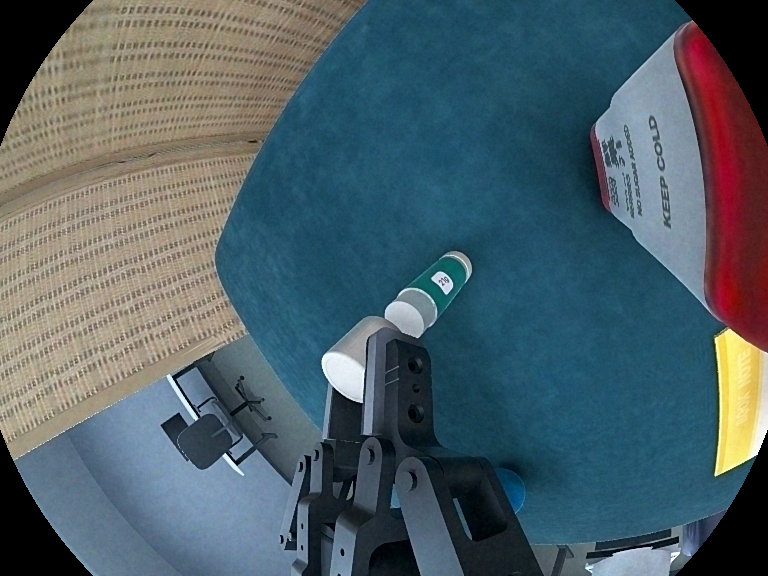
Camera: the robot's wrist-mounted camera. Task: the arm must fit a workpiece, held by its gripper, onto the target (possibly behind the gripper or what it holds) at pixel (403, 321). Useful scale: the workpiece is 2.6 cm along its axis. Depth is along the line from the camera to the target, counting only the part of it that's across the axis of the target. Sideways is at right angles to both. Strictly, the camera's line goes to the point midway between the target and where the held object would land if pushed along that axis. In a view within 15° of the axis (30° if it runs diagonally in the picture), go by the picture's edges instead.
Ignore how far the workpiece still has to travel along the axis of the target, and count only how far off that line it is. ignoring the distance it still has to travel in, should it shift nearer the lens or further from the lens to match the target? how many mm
further from the lens, 2.9 mm
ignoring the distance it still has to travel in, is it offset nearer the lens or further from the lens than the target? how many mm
nearer the lens, 2.9 mm
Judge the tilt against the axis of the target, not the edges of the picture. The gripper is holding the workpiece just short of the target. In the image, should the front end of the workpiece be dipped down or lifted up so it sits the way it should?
down
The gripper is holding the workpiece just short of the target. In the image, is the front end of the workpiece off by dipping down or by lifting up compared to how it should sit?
up
